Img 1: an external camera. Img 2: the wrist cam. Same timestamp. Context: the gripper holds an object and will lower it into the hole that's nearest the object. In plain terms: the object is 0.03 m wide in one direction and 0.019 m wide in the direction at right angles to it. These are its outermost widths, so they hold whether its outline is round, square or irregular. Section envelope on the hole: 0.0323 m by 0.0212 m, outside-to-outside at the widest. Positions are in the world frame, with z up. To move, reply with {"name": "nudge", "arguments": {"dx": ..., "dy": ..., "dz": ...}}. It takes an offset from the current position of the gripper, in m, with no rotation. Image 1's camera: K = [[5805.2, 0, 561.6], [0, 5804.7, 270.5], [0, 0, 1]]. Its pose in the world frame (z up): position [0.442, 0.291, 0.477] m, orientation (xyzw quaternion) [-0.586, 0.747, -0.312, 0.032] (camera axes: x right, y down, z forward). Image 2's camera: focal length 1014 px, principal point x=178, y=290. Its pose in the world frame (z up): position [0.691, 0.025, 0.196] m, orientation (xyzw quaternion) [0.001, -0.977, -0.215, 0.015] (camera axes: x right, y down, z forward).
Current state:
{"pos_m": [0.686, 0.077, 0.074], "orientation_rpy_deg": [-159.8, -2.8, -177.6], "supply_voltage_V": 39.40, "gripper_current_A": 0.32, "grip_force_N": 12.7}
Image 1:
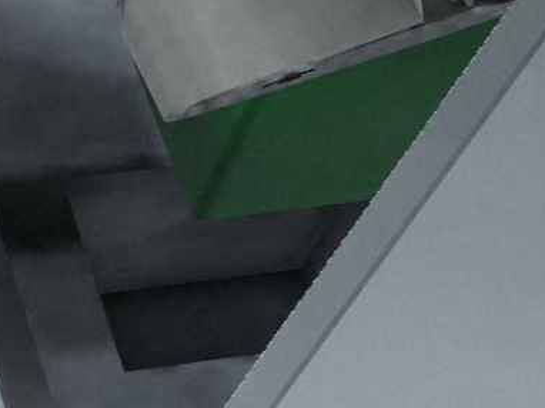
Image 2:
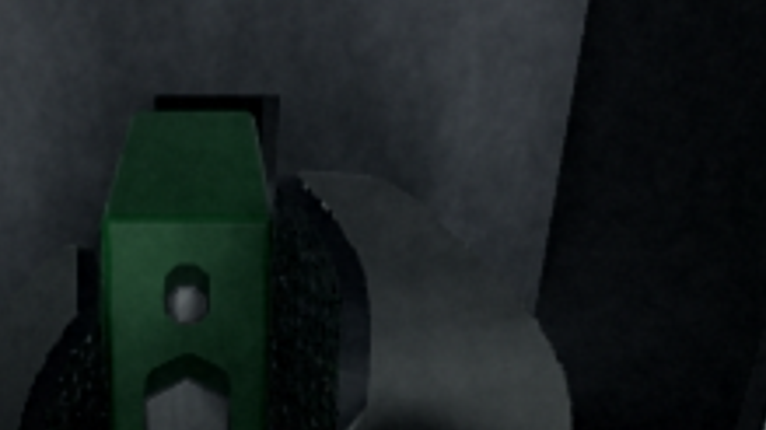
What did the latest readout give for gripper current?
0.32 A
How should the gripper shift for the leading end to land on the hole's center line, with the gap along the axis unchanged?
{"name": "nudge", "arguments": {"dx": -0.005, "dy": 0.003, "dz": 0.000}}
